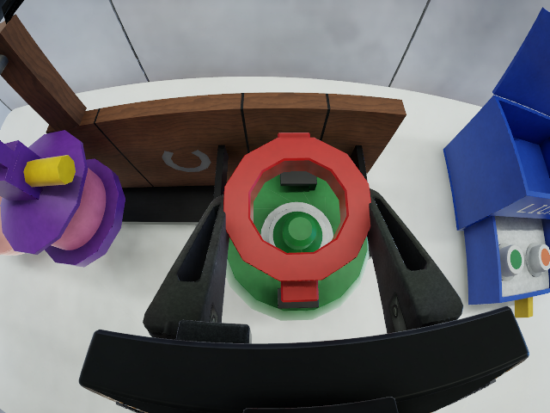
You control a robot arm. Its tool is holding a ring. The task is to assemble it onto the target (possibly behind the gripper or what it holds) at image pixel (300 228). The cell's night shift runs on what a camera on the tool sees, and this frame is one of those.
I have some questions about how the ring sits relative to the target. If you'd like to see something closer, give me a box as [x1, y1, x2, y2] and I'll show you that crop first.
[110, 80, 370, 340]
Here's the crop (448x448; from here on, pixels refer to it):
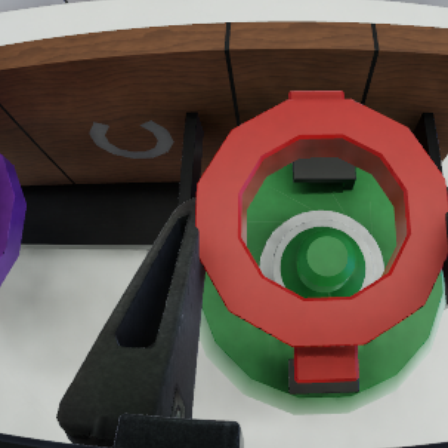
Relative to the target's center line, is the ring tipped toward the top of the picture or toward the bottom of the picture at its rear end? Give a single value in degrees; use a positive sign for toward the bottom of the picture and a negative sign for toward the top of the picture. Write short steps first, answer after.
Bottom at (321, 228)
10 mm back along its center line: (323, 217)
If it were straight, that would be at (324, 215)
The difference has a component of 2.1 px toward the bottom of the picture
At about 3.87 px/mm, that's 2.1 / 3.87 = 0.5 mm
Its rear end leans asin(0.5 / 10) = 3° that way, so its bottom points toward the top of the picture
=> 3
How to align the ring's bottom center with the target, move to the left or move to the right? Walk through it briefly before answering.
Bottom at (321, 228), target at (327, 255)
Gap along the axis ≈ 35.0 mm
Pushed straight on, it lands at (313, 259)
Its miss has a component of 14.4 px to the left
Scale that way ≈ 2.96 px/mm
Offset = 14.4 / 2.96 = 4.9 mm
=> right
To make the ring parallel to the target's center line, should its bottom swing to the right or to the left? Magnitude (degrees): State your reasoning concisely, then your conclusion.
Bottom at (321, 228)
10 mm back along its center line: (323, 217)
If it were straight, that would be at (324, 215)
The difference has a component of 1.1 px to the left
At about 4.06 px/mm, that's 1.1 / 4.06 = 0.3 mm
Its rear end leans asin(0.3 / 10) = 2° that way, so its bottom points to the right
=> left, 2 degrees
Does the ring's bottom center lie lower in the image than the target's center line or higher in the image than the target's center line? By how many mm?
lower, 1.4 mm
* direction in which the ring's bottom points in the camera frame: [0.02, 0.27, 0.96]
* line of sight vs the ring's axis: 15 degrees
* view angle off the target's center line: 15 degrees
